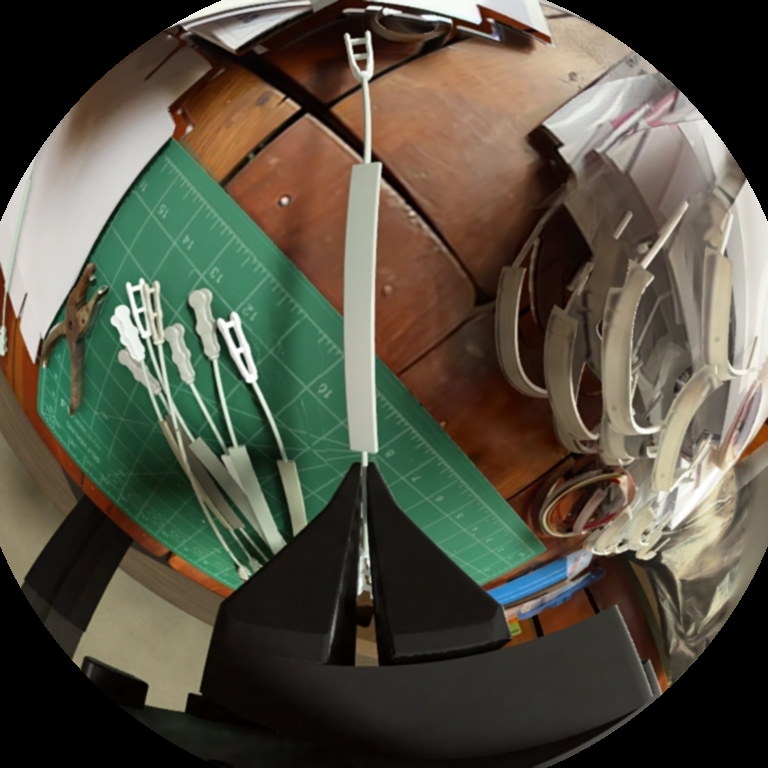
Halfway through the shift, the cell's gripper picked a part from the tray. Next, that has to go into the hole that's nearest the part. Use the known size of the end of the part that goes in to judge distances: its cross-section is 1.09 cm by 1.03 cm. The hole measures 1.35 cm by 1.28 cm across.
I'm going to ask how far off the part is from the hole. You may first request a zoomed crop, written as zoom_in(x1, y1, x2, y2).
zoom_in(320, 520, 420, 620)
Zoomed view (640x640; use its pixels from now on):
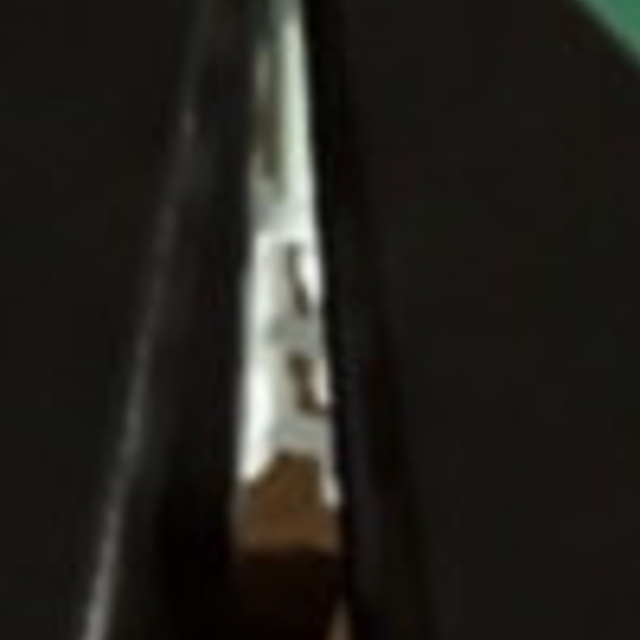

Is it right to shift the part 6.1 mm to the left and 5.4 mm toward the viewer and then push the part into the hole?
Not yet. Tilt the part's tail end 11.7 deg toward the viewer, pivoting on its leading end. Turn it 4.4 deg anticlockwise, as seen from its tail end. Then make that move, and push it straight in.

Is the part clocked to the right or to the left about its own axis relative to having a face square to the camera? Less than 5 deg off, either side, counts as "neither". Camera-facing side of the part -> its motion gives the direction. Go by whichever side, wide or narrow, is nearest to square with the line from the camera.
left
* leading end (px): (312, 465)
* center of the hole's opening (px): (260, 605)
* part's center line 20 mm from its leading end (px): (295, 310)
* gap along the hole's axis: 16.9 mm
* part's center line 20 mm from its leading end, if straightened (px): (297, 355)
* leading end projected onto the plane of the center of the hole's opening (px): (322, 540)
